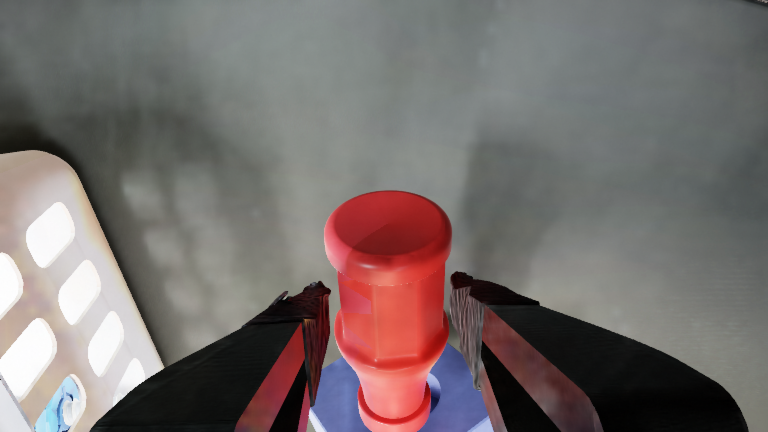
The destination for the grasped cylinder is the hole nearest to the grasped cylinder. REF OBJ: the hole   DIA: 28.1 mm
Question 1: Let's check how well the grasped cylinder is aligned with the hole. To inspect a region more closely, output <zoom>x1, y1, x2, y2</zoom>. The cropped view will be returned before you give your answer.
<zoom>160, 92, 500, 432</zoom>
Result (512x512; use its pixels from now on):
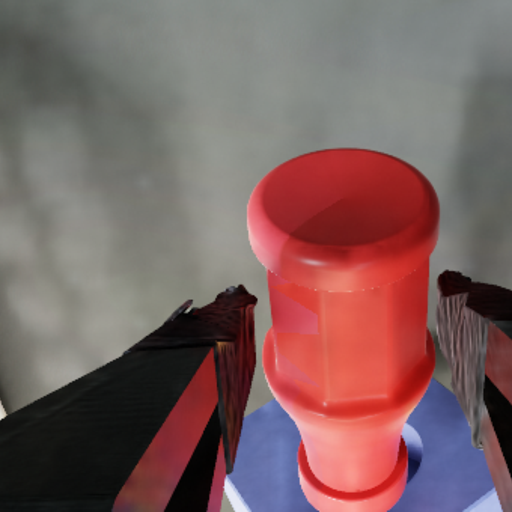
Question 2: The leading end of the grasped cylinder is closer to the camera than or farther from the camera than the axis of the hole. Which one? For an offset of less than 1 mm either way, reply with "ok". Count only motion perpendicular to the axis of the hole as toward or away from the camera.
Closer
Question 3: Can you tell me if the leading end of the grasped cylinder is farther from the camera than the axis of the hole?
No
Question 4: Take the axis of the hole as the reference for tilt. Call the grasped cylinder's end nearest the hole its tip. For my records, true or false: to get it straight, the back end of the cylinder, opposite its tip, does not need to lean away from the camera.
False
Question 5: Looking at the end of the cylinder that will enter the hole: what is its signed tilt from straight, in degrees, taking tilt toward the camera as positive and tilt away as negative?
-13°
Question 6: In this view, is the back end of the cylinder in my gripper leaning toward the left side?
No
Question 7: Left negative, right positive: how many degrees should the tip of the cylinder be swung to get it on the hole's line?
12°
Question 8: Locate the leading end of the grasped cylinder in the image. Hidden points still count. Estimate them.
(353, 475)
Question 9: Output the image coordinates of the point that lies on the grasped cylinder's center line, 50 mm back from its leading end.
(347, 307)
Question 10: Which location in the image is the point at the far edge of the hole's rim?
(352, 423)
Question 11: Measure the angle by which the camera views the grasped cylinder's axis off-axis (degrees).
35°
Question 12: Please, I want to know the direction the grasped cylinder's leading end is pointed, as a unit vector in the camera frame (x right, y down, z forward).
[0.03, 0.81, 0.59]
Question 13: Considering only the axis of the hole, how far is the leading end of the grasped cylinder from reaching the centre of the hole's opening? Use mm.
14.1 mm
